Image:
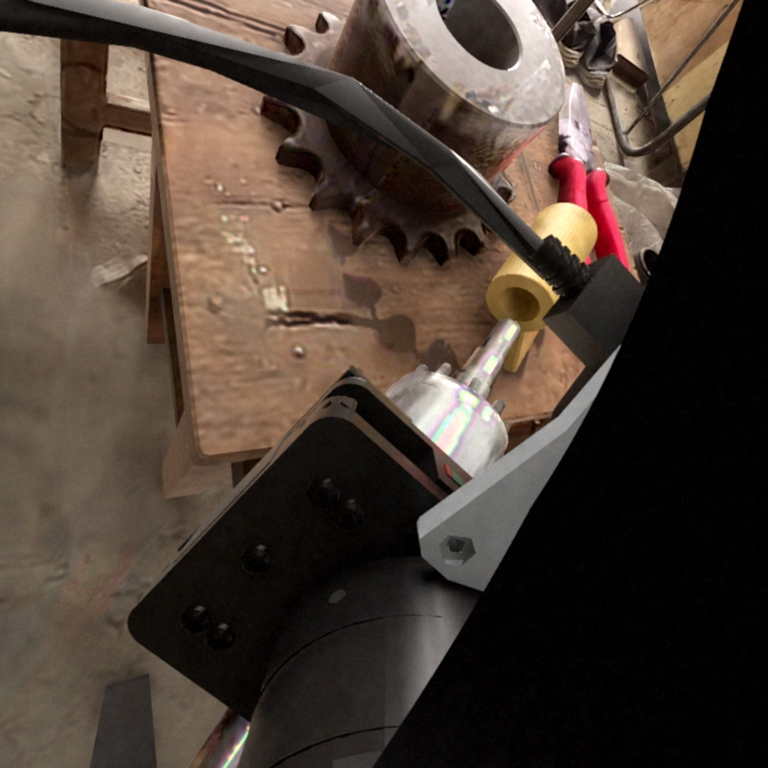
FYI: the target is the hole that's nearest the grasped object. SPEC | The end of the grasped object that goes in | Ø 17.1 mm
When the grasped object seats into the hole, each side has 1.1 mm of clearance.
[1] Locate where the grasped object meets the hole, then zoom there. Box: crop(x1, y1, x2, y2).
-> crop(390, 240, 590, 440)
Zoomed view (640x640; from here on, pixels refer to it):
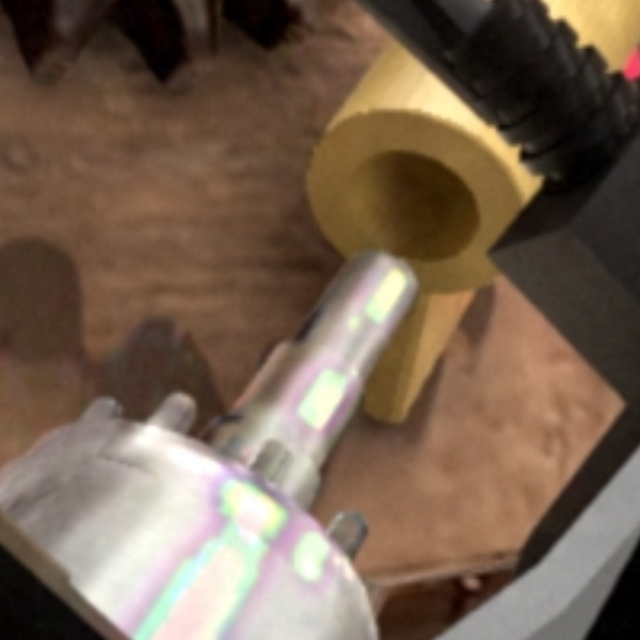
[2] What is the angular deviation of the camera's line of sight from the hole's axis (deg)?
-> 44
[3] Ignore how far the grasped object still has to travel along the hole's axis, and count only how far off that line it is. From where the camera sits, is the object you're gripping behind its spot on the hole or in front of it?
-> Behind
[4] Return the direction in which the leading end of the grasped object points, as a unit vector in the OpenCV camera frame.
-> [0.55, -0.71, 0.44]
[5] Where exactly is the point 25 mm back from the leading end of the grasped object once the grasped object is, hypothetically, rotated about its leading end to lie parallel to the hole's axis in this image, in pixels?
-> [312, 391]
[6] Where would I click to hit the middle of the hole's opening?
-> [412, 207]
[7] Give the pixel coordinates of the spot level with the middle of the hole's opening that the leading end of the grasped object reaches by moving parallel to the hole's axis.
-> [399, 252]
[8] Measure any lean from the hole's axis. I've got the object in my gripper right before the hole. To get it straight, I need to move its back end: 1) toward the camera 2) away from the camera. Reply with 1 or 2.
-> 1
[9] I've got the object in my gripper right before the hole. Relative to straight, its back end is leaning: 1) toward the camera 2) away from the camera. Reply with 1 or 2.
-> 2
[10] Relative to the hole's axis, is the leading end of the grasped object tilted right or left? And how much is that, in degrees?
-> 1° right
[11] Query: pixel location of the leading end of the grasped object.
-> [384, 276]
